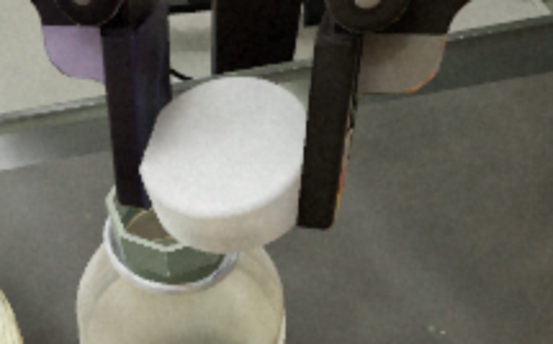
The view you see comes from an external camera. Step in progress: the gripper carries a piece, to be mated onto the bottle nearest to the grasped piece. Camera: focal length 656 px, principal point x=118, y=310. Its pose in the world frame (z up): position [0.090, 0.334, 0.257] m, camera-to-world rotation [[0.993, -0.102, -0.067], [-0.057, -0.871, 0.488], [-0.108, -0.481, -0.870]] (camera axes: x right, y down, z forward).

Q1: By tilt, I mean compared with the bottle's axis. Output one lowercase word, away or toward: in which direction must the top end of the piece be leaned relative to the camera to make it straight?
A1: away

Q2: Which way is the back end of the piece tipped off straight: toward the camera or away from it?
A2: The back end is tipped toward the camera.

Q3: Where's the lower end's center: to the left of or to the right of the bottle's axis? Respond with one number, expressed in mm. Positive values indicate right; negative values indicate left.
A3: 13.3

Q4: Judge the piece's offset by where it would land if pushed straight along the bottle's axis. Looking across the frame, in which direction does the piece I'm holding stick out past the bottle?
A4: To the right.

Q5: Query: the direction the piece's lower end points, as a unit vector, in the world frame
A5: [0.19, 0.04, -0.98]

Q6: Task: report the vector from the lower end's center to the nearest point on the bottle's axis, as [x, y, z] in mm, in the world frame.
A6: [-13.1, 2.4, 0.0]

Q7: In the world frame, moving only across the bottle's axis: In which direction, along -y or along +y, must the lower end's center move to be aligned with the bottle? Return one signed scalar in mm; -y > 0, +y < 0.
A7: -2.4

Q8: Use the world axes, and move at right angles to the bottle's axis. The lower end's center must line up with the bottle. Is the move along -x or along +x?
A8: -x

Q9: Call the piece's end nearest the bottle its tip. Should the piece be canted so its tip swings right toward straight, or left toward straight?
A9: Left

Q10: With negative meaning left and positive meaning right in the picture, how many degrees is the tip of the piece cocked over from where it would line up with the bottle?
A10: 10°

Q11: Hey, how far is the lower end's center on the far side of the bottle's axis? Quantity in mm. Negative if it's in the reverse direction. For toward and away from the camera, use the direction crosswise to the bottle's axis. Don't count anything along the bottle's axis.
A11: -0.8
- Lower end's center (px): x=231, y=183
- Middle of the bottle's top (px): x=170, y=198
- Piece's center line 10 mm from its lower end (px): x=224, y=154
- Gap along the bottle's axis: 5.4 mm
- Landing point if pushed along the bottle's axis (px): x=230, y=199
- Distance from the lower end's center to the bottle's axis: 13.3 mm
